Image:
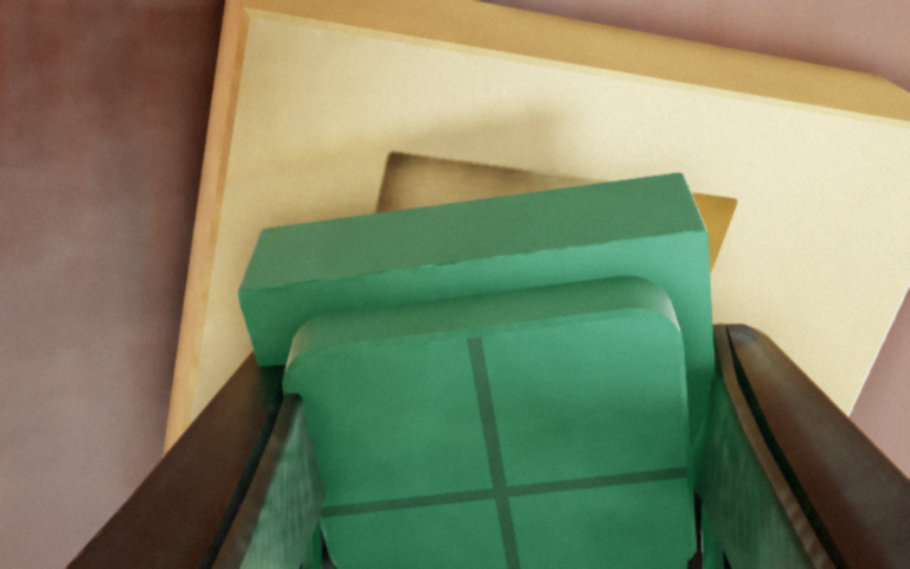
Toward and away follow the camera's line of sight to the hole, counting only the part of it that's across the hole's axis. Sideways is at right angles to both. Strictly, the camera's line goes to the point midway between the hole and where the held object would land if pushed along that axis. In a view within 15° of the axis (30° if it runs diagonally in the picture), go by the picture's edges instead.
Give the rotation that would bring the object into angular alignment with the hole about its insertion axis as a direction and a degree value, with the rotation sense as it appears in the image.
clockwise 22 deg

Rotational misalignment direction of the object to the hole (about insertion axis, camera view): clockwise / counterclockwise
counterclockwise

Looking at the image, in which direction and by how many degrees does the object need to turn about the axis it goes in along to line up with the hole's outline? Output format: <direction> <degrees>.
clockwise 22

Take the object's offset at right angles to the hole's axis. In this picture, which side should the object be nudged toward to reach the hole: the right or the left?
It should be nudged toward the right.

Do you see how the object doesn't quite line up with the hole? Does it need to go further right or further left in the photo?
It needs to go further right.

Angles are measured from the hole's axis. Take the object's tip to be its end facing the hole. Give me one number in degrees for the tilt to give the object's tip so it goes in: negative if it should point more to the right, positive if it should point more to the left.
+13°

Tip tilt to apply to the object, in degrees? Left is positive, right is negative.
+13°

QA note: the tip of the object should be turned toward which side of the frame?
Left

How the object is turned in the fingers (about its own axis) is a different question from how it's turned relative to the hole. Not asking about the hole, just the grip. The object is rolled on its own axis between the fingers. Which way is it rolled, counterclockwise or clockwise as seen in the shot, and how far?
Counterclockwise, 8°

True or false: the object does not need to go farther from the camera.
False

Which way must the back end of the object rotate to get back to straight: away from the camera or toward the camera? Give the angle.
Away from the camera, 6°
